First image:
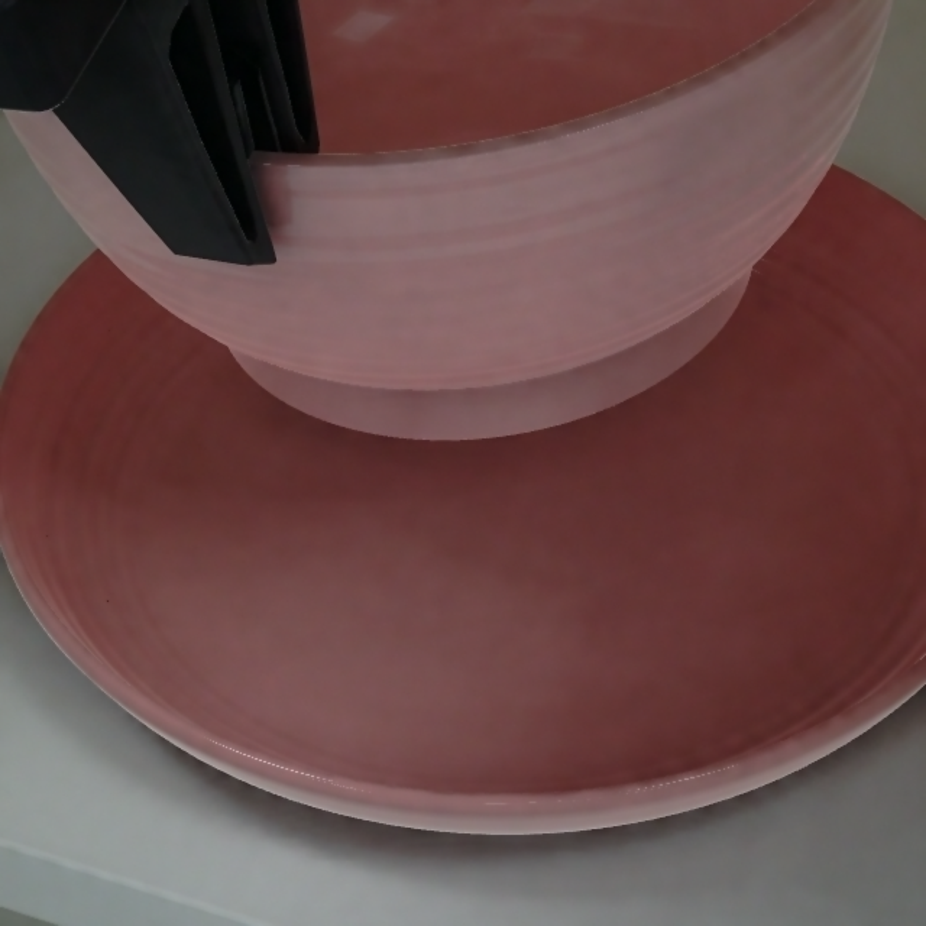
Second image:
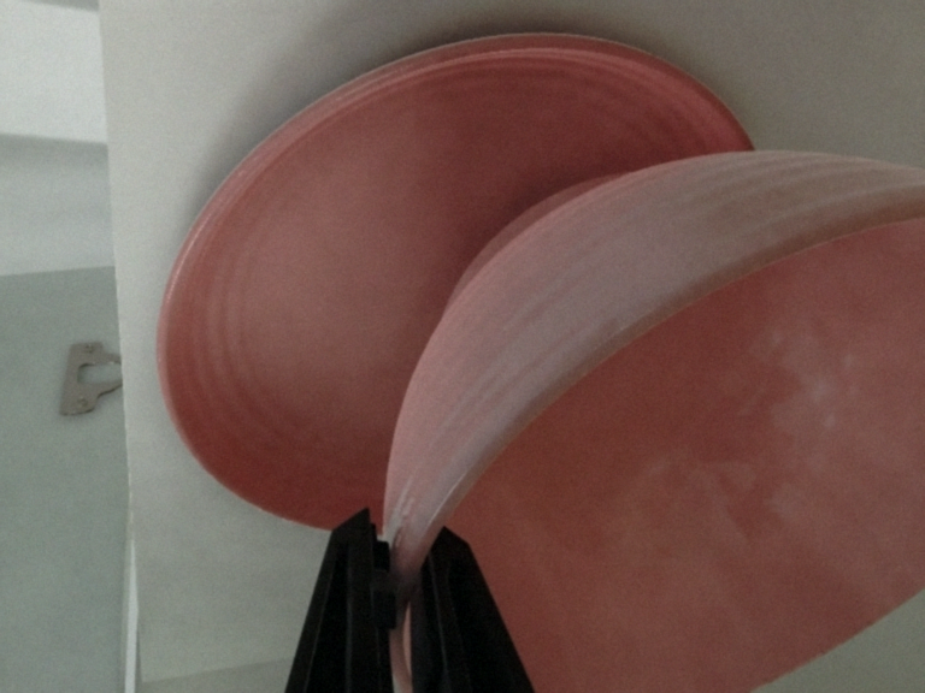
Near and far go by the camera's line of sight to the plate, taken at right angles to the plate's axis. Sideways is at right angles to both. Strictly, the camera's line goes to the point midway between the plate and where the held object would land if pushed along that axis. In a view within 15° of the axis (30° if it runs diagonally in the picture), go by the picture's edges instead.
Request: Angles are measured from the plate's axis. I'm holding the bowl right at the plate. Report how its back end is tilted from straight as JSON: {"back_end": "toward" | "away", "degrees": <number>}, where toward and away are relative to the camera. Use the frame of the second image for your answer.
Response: {"back_end": "toward", "degrees": 5}
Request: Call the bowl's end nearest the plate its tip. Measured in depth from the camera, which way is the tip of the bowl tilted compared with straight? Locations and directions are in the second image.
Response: Away from the camera
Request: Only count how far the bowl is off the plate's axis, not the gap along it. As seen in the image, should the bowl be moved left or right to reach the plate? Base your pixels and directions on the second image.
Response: Left
